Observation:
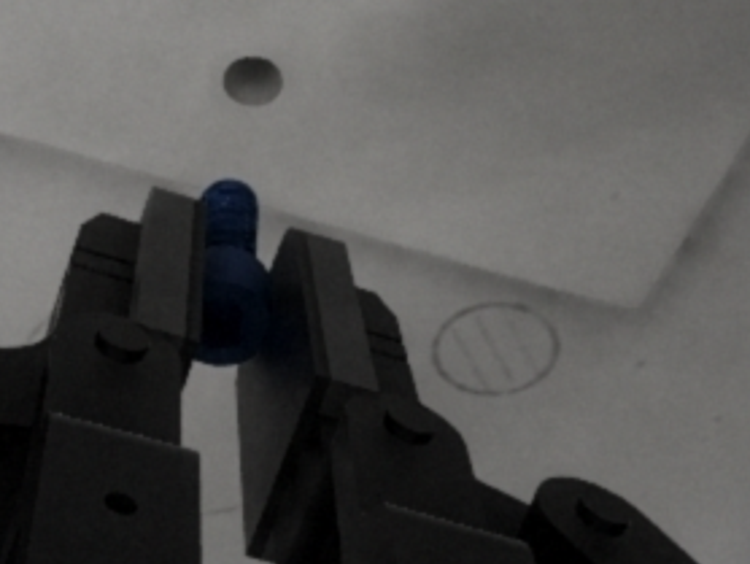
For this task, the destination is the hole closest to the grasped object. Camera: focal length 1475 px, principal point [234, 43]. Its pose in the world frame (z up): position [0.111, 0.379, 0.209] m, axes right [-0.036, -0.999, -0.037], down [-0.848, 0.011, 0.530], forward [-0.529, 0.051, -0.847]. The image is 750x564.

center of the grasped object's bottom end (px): [229, 204]
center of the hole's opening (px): [252, 82]
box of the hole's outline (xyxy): [223, 57, 282, 106]
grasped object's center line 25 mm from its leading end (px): [220, 311]
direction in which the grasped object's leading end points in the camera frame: [0.04, -0.41, 0.91]
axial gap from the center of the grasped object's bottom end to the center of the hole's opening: 31 mm
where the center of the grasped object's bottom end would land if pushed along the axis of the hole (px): [237, 78]

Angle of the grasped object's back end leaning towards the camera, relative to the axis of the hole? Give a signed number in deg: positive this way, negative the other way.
8

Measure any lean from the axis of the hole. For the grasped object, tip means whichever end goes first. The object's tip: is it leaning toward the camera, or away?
away

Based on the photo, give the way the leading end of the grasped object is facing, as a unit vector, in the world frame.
[-0.14, 0.01, -0.99]

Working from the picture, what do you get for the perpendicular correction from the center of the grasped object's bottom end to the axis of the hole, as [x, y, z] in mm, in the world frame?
[-0.8, -2.3, 0.0]

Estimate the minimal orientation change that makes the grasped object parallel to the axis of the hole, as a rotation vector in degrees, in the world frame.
[0, -8, 0]
